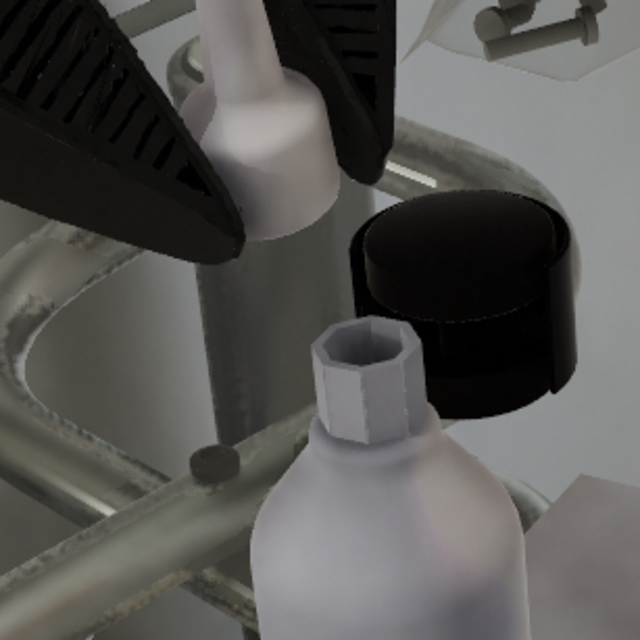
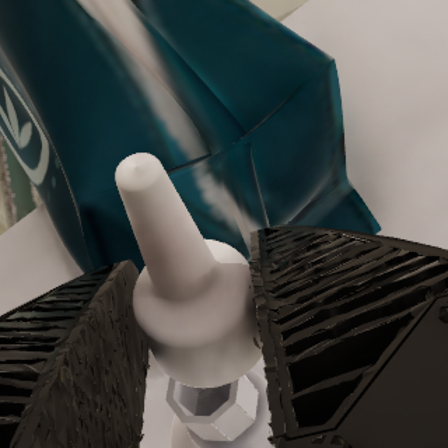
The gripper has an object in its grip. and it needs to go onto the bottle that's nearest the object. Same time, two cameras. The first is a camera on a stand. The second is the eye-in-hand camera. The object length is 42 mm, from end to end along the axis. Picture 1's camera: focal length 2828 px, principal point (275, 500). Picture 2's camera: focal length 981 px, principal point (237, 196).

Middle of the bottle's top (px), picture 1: (365, 343)
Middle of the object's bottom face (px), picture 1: (266, 197)
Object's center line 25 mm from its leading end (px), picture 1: (235, 35)
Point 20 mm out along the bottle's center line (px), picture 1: (352, 210)
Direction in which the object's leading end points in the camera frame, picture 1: [0.15, 0.72, 0.68]
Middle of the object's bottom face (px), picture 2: (213, 335)
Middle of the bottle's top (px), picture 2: (202, 386)
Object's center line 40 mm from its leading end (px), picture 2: (141, 178)
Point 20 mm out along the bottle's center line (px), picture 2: (160, 347)
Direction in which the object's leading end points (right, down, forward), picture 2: [0.21, 0.61, 0.76]
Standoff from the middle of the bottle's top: 24.8 mm
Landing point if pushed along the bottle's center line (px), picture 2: (260, 386)
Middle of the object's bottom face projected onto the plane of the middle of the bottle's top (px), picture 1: (286, 363)
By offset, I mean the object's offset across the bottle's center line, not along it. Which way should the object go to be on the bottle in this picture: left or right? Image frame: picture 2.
left
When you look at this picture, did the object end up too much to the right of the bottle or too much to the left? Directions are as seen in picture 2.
right
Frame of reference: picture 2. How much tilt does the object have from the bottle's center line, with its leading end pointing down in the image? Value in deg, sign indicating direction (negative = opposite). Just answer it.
8
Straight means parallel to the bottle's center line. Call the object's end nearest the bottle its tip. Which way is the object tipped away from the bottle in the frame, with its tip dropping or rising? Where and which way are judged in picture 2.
dropping
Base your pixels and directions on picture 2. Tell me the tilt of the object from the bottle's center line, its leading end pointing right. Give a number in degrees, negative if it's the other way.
-6
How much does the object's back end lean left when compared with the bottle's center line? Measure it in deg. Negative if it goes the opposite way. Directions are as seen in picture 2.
-6
